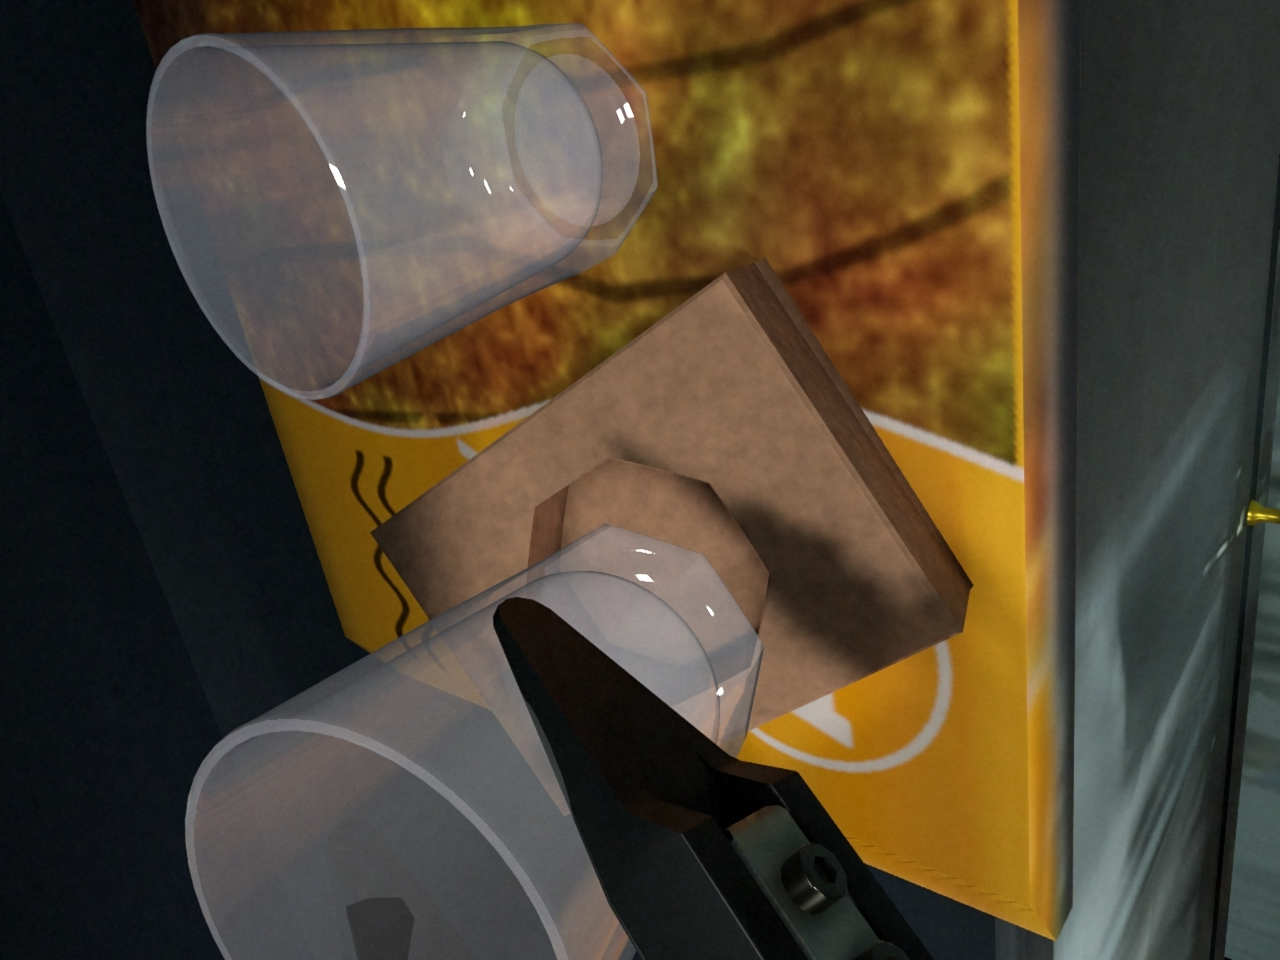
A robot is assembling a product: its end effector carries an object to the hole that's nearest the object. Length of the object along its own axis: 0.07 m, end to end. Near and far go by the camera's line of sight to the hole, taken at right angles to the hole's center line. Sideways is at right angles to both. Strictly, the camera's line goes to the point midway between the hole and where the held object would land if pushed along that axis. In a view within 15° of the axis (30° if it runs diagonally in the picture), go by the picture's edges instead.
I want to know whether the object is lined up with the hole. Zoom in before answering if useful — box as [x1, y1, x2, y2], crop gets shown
[230, 220, 970, 960]
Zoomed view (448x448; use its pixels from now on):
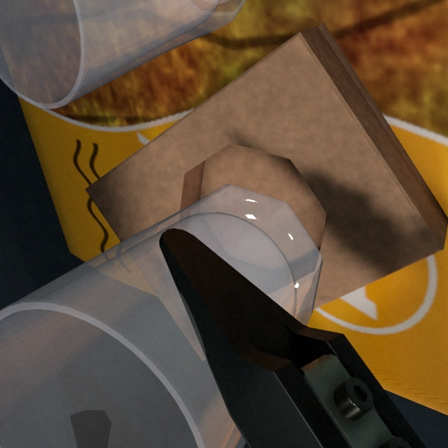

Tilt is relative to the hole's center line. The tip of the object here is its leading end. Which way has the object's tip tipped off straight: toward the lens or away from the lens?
Toward the lens, by 4°.

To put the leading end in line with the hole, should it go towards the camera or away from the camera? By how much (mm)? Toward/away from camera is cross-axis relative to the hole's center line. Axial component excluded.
towards, 0.5 mm

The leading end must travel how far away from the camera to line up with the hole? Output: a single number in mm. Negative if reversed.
-0.5

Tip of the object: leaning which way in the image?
Right

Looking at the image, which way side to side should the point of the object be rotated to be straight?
Left

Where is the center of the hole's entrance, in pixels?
[248, 221]

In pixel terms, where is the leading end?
[251, 255]

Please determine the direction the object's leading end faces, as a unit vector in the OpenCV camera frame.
[0.42, -0.30, 0.85]

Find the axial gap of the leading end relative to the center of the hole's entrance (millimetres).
11.6 mm

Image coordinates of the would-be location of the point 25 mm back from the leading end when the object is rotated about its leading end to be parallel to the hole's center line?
[213, 301]

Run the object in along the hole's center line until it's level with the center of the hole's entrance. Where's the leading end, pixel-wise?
[265, 238]
